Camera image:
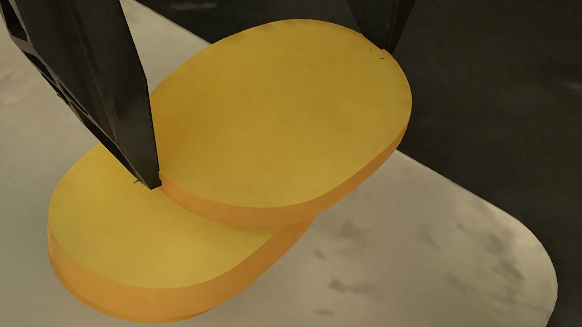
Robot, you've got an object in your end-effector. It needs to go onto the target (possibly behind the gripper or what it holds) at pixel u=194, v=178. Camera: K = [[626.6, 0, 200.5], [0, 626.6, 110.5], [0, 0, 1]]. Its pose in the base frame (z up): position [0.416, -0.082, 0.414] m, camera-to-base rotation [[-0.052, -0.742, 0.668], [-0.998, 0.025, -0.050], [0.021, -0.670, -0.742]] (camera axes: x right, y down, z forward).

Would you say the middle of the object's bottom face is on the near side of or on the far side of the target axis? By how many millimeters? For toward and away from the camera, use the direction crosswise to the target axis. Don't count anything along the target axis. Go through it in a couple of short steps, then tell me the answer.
Lower end at [278, 119], target at [194, 178]
Gap along the axis ≈ 5.4 mm
Pushed straight on, it lands at [275, 133]
Its miss has a component of 53.4 px to the far side
Scale that way ≈ 3.18 px/mm
Offset = 53.4 / 3.18 = 16.8 mm
Final answer: 16.8 mm to the far side

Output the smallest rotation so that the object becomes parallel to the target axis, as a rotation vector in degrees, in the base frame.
[-1, 0, 0]

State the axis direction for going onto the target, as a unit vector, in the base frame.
[0.00, 0.00, -1.00]

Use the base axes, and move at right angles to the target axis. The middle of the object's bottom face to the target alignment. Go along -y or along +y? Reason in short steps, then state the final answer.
Move right ≈ -19.0 mm, along [-0.17, -0.99, 0.00]
Move to the far side ≈ -16.8 mm, along [0.99, -0.17, 0.00]
y: -19.0 × -0.99 + -16.8 × -0.17 = 21.7 mm
Final answer: +y

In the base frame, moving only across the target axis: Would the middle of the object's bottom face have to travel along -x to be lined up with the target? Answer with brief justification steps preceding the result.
Move right ≈ -19.0 mm, along [-0.17, -0.99, 0.00]
Move to the far side ≈ -16.8 mm, along [0.99, -0.17, 0.00]
x: -19.0 × -0.17 + -16.8 × 0.99 = -13.4 mm
Final answer: yes

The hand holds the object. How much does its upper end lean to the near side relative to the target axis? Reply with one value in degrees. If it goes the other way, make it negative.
0

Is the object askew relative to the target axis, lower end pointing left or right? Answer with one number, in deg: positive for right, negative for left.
-1

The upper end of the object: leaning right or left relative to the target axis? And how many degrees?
1° right

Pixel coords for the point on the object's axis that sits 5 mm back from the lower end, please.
[281, 105]

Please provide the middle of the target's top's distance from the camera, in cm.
15.1 cm

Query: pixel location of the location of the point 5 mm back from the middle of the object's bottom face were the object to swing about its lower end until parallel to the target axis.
[280, 105]

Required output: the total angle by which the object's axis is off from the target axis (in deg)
1

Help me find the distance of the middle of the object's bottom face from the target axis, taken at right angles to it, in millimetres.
25.3
